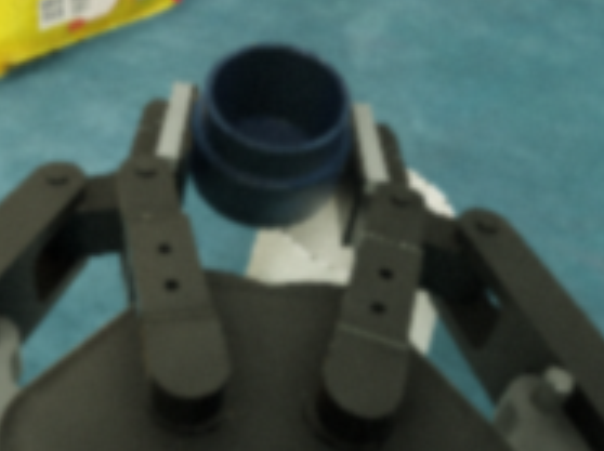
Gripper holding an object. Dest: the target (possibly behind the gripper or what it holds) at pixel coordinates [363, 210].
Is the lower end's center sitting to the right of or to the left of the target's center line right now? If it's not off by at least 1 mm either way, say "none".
left
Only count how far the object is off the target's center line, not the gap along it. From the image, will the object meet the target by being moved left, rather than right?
No
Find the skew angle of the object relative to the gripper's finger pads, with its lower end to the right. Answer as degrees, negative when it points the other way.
0.0
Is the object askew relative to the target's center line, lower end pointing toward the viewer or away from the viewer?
away
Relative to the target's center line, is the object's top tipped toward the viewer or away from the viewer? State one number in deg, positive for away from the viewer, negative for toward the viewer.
-14.5
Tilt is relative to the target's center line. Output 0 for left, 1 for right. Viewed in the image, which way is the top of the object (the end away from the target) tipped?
1
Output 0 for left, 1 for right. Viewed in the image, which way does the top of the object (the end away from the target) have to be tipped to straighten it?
0
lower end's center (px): (262, 169)
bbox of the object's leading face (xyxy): [189, 113, 335, 232]
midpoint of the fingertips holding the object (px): (267, 131)
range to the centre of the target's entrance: 19.6 cm
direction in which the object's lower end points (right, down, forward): [-0.07, 0.58, 0.81]
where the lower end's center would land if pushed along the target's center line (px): (259, 193)
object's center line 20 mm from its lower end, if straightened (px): (272, 110)
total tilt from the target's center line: 14.8°
